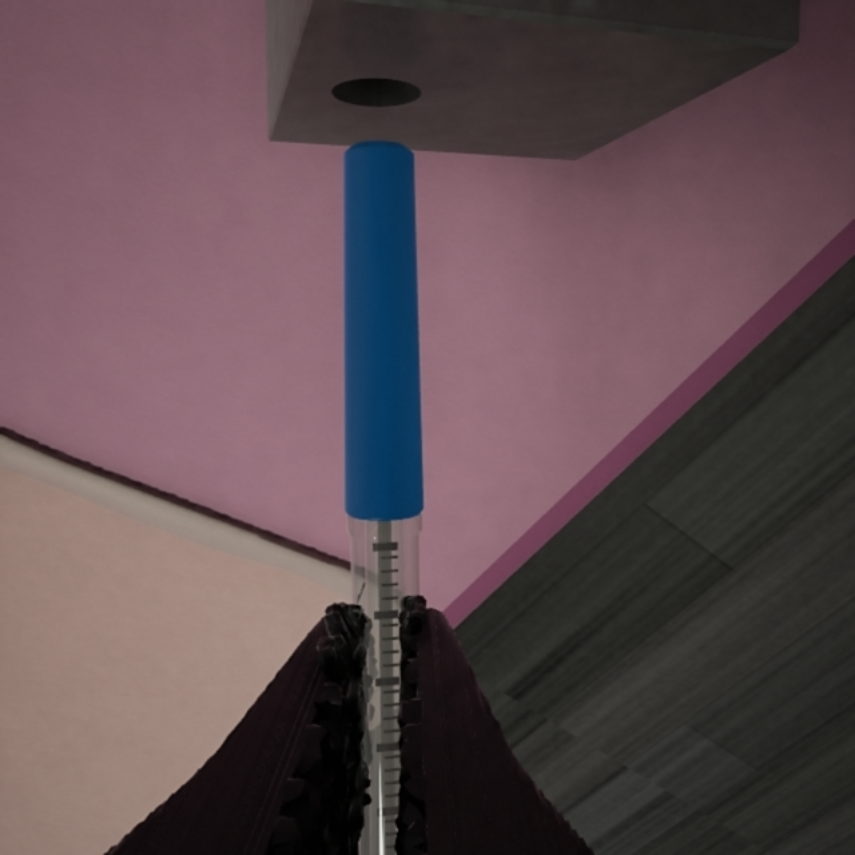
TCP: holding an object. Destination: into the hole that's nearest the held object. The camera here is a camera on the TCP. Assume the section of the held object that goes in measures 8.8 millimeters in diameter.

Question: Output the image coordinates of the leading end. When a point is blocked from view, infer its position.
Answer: (378, 147)

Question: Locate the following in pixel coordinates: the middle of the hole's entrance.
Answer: (376, 93)

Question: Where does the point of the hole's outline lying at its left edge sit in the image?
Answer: (331, 92)

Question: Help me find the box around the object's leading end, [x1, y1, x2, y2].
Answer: [343, 138, 413, 154]

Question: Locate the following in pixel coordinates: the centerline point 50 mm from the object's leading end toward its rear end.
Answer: (385, 587)

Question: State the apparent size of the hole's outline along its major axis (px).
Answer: 90 px

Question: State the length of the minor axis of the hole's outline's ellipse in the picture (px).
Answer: 28 px

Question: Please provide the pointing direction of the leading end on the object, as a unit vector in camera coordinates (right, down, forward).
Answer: [-0.01, -0.99, -0.11]

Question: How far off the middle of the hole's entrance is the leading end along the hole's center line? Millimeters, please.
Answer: 5 mm

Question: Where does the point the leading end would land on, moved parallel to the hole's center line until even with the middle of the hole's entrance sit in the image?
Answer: (378, 97)

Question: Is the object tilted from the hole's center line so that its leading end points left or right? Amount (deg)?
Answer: 0°

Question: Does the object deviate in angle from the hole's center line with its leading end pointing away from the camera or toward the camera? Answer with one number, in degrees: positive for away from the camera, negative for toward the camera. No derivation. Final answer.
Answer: -1

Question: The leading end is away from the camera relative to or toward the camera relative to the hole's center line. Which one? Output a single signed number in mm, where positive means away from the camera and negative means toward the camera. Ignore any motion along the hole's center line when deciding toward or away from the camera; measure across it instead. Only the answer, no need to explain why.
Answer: 2

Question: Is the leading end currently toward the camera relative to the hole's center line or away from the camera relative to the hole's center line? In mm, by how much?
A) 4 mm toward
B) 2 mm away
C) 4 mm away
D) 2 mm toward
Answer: B
